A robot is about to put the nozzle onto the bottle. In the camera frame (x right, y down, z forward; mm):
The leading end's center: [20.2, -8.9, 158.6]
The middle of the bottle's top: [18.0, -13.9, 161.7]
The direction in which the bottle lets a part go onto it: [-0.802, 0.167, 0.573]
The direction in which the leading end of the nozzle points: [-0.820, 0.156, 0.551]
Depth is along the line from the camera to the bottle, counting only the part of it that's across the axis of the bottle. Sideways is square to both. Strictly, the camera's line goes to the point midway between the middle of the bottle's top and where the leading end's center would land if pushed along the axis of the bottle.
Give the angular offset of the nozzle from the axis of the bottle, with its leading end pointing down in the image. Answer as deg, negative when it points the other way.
-0.9
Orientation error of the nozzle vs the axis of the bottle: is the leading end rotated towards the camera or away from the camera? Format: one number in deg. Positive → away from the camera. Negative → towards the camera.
-1.4
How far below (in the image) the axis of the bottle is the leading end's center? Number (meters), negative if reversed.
0.005
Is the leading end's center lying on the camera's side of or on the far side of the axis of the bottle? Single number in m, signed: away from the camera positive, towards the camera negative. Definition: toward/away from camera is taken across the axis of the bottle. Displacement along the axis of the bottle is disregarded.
-0.002
